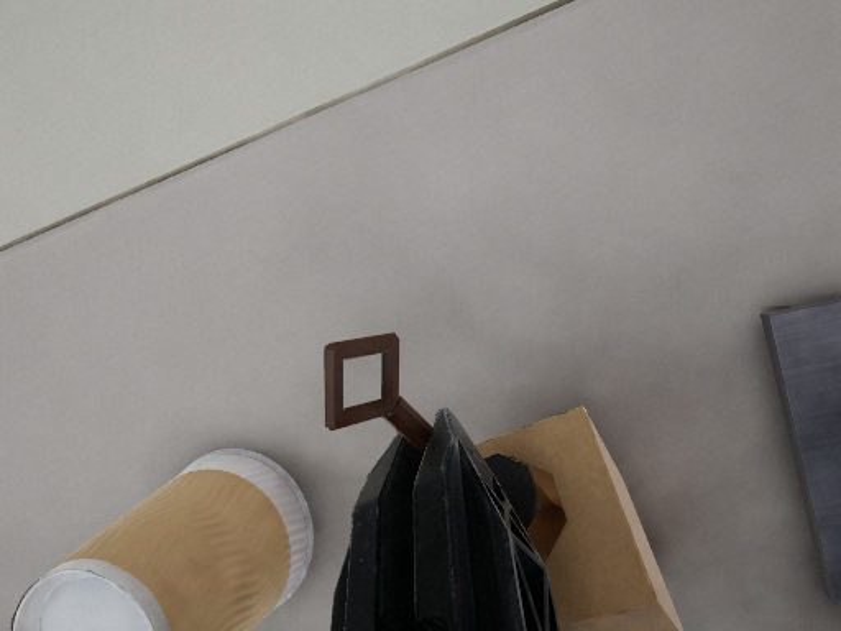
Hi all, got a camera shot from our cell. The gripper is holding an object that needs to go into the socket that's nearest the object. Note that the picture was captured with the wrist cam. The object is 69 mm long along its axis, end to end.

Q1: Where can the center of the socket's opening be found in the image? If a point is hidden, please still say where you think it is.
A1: (505, 514)
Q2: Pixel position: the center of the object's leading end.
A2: (493, 503)
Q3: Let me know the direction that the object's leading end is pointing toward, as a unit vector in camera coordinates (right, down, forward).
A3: [0.52, 0.62, 0.59]
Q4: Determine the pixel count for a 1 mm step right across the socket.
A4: 3.7
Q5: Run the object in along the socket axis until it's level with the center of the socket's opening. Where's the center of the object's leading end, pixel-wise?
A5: (499, 509)
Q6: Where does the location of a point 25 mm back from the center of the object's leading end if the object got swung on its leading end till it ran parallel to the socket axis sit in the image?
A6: (454, 466)
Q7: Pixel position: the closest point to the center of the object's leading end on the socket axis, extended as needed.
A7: (499, 509)
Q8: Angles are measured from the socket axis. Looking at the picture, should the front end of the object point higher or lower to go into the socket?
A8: higher
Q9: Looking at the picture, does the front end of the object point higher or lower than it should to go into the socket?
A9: lower
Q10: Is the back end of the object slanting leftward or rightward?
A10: It slants leftward.
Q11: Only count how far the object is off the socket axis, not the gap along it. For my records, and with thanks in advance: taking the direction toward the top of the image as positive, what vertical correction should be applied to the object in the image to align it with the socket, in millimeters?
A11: -1.6 mm
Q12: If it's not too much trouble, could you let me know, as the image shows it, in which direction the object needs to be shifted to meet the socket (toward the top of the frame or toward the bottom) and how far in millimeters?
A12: Toward the bottom of the frame, 1.6 mm
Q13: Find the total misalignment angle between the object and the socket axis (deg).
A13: 8
